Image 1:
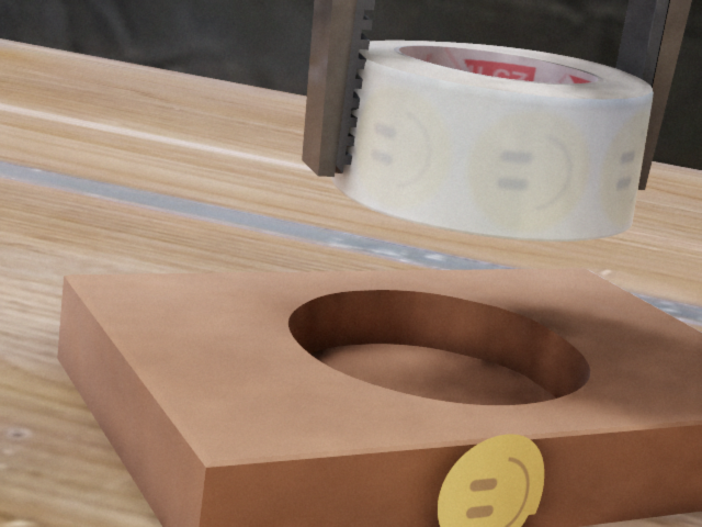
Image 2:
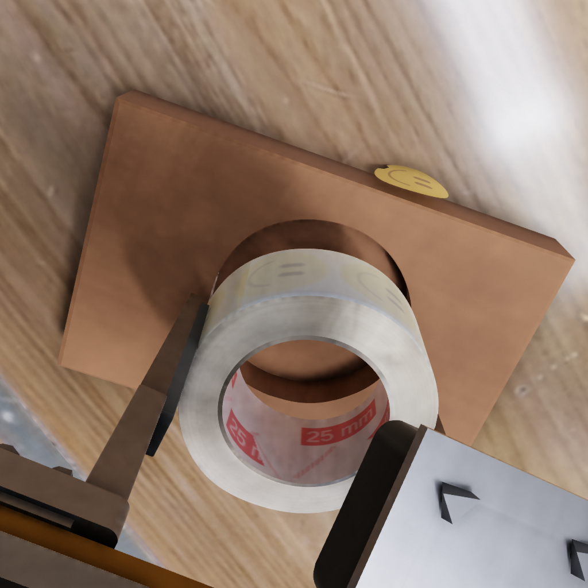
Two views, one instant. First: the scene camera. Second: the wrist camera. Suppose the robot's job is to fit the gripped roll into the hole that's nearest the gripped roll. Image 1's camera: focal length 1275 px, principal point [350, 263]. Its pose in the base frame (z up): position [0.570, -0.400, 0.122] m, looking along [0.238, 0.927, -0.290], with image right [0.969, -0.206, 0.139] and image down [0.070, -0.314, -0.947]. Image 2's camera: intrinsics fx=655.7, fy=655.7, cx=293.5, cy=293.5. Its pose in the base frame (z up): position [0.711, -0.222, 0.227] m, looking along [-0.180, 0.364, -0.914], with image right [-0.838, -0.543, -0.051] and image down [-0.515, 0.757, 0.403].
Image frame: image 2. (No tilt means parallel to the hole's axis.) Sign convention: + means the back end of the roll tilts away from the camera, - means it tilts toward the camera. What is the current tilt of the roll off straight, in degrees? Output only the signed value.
+2
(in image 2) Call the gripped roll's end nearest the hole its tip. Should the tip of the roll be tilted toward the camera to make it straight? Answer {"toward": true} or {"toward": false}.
{"toward": false}
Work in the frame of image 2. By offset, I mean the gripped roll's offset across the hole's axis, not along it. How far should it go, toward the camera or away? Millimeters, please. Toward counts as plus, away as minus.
-5 mm
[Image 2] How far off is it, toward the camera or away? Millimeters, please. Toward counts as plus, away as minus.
+5 mm
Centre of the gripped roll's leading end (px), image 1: [481, 200]
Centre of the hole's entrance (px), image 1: [440, 341]
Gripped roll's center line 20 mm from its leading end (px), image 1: [494, 111]
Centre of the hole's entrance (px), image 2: [307, 316]
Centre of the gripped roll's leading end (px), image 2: [306, 353]
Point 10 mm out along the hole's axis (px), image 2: [306, 329]
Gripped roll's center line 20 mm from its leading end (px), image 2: [304, 391]
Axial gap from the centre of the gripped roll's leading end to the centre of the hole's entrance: 36 mm
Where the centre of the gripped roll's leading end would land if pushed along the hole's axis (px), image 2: [309, 302]
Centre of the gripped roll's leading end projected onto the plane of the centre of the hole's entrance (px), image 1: [455, 349]
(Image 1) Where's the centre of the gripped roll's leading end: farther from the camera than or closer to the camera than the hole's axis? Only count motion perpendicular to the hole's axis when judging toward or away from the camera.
Closer
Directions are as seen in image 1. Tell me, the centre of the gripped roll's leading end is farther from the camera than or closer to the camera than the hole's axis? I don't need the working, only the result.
Closer
